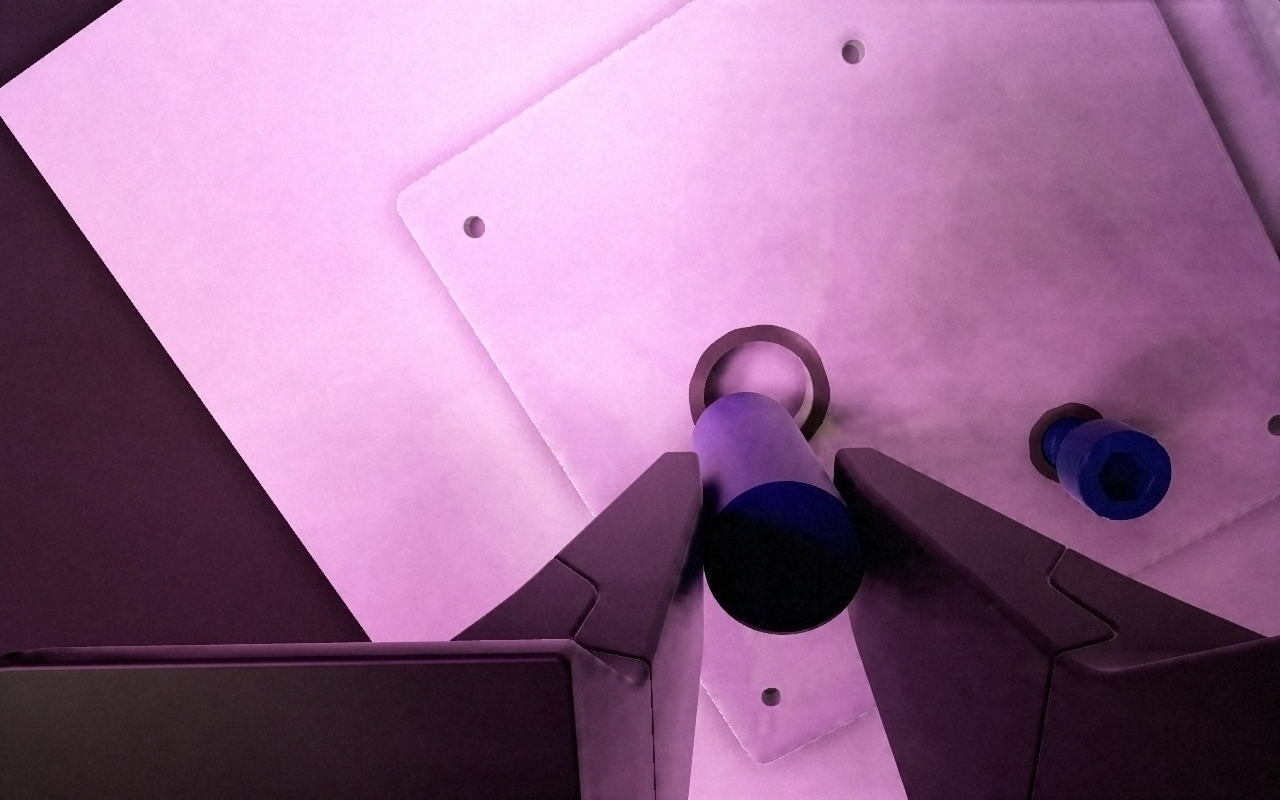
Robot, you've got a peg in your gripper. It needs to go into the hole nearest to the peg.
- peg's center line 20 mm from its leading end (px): (757, 480)
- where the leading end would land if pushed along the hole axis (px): (741, 432)
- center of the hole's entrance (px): (758, 395)
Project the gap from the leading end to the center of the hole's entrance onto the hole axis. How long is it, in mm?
Can't tell exactly from nearly end-on: probably 4 to 20 mm. A look from the side would help.
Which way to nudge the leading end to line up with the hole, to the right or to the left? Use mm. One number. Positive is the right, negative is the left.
2.6
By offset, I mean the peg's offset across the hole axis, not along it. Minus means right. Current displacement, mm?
2.6 mm
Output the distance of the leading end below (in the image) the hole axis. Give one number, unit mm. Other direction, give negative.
6.0
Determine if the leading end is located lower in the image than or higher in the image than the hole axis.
lower
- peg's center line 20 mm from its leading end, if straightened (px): (757, 481)
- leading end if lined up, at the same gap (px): (763, 405)
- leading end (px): (744, 444)
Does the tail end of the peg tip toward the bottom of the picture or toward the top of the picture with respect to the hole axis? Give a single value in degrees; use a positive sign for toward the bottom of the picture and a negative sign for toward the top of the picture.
-1
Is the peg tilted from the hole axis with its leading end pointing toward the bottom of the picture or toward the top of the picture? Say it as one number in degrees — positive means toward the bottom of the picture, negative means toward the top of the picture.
1
